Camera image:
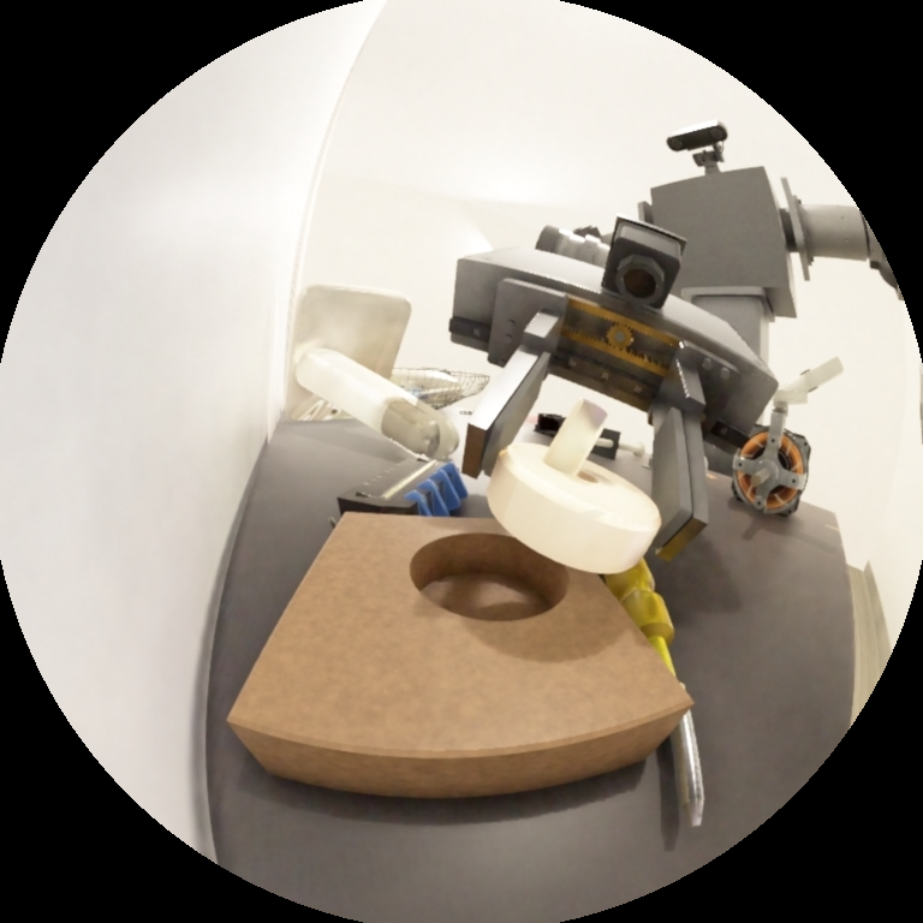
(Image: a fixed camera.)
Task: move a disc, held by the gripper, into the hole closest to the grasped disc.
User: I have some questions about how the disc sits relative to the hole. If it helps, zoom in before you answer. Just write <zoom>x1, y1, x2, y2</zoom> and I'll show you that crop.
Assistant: <zoom>280, 330, 760, 810</zoom>
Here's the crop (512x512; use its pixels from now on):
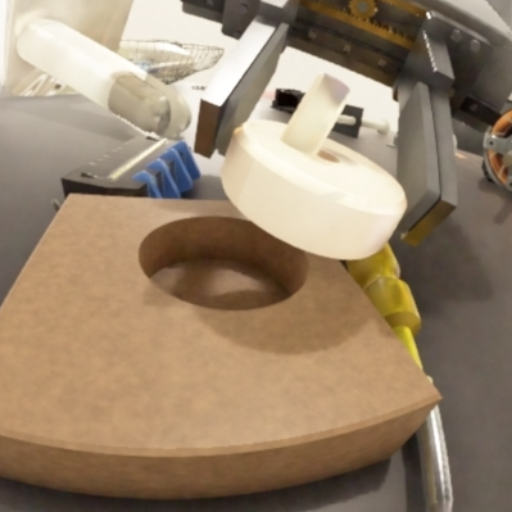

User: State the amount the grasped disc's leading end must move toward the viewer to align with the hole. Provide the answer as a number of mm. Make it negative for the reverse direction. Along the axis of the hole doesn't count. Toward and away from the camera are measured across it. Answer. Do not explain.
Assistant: -0.5
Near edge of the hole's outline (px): [205, 307]
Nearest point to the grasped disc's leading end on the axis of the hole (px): [231, 193]
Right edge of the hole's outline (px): [309, 266]
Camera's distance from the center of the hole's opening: 8.7 cm
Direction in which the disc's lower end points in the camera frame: [-0.29, 0.90, 0.32]

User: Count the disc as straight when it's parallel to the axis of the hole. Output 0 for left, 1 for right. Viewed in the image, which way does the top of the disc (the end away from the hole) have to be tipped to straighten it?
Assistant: 0

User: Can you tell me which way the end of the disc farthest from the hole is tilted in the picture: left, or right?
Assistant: Right

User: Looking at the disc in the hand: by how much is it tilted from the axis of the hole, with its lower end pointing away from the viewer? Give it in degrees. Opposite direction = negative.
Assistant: 2.1
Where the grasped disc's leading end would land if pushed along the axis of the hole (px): [291, 265]
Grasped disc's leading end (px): [304, 204]
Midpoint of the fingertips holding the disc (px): [322, 175]
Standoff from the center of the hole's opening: 16.4 mm
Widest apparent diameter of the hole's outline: 172 px
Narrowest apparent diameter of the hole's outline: 93 px
